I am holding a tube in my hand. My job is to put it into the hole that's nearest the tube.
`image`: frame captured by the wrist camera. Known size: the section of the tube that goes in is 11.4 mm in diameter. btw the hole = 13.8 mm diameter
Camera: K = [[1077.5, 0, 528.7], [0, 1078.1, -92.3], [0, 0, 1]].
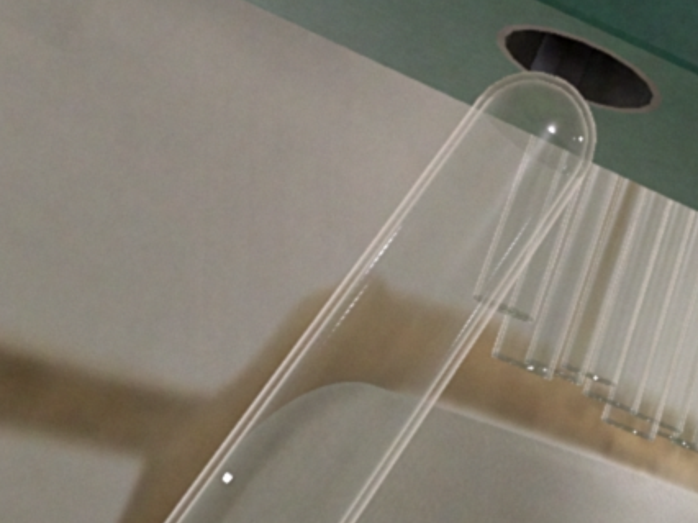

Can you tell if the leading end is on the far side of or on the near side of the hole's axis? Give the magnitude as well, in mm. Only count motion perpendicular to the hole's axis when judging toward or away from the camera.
3.5 mm to the far side
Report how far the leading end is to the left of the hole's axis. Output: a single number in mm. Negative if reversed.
0.3
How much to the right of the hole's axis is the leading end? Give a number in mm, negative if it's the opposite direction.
-0.3
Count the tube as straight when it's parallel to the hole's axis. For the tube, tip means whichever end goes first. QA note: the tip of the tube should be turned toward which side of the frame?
Left
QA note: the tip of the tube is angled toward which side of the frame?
Right
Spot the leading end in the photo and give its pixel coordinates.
(566, 86)
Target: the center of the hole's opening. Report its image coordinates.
(577, 70)
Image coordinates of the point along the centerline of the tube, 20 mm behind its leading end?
(432, 278)
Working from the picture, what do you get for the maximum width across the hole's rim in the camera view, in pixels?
160
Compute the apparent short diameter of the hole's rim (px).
53
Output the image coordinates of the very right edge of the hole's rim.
(652, 102)
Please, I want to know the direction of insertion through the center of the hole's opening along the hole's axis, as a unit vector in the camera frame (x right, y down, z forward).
[0.38, -0.81, 0.44]
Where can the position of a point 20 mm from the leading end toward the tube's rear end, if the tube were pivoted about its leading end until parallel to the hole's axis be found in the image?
(476, 304)
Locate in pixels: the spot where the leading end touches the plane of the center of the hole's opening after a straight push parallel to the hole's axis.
(568, 81)
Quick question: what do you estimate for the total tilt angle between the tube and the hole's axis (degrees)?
12
